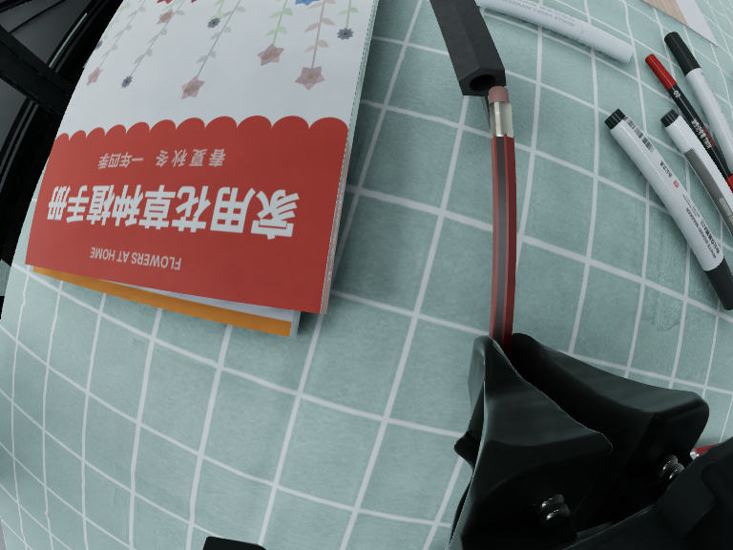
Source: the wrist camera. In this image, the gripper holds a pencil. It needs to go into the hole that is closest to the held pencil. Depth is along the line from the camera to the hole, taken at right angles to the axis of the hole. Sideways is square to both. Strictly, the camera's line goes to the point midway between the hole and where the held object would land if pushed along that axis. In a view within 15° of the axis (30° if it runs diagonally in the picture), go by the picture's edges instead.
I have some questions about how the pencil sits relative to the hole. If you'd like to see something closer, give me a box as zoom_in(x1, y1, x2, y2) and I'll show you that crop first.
zoom_in(430, 50, 570, 190)
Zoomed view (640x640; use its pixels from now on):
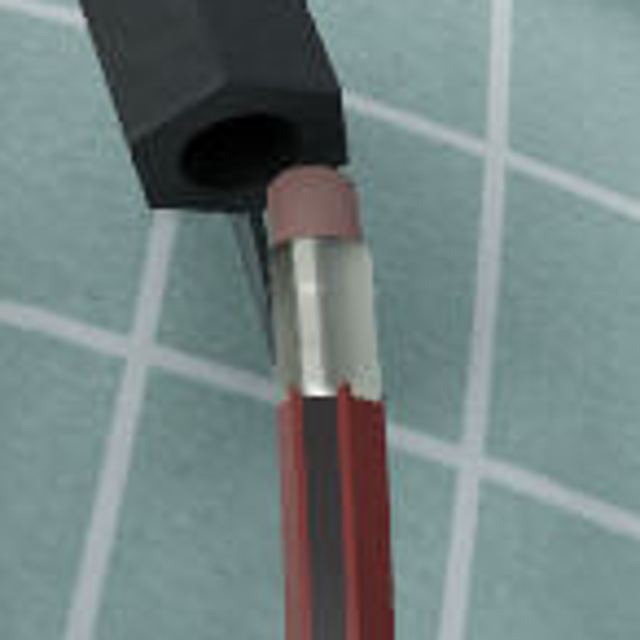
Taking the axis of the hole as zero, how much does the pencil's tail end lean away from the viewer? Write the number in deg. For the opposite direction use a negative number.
9
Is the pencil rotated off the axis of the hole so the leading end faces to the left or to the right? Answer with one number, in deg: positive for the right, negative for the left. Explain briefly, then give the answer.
Leading end at (311, 179)
30 mm back along its center line: (337, 571)
If it were straight, that would be at (425, 543)
The difference has a component of 92.3 px to the left
At about 14.13 px/mm, that's 92.3 / 14.13 = 6.5 mm
Its tail end leans asin(6.5 / 30) = 13° that way, so its leading end points to the right
So: 13
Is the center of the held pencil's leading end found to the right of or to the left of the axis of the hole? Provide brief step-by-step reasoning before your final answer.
Leading end at (311, 179), hole at (242, 152)
Gap along the axis ≈ 3.6 mm
Pushed straight in, it lands at (297, 141)
Its miss has a component of 55.9 px to the right
Scale that way ≈ 13.07 px/mm
Offset = 55.9 / 13.07 = 4.3 mm
So: right
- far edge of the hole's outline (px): (255, 186)
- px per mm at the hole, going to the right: 13.1
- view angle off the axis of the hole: 56 degrees
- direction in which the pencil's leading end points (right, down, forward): [-0.01, -0.99, -0.12]
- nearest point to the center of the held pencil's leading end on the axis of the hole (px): (255, 190)
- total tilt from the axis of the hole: 15 degrees
